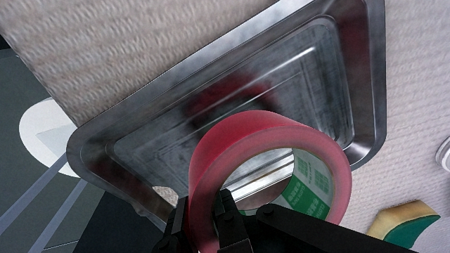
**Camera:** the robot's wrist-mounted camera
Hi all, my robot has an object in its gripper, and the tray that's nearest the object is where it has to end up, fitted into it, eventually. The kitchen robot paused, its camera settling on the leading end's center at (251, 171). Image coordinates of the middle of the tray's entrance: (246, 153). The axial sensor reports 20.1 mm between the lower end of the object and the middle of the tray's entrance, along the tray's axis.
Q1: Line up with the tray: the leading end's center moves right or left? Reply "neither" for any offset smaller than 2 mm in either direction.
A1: neither

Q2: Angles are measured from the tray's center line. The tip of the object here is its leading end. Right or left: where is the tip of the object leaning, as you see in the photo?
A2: left

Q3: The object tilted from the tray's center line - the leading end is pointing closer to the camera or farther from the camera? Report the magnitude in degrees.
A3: farther, 13°
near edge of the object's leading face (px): (228, 116)
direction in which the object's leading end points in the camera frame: [-0.19, -0.26, 0.95]
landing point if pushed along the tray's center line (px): (245, 155)
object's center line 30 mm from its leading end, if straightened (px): (263, 203)
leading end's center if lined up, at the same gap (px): (252, 169)
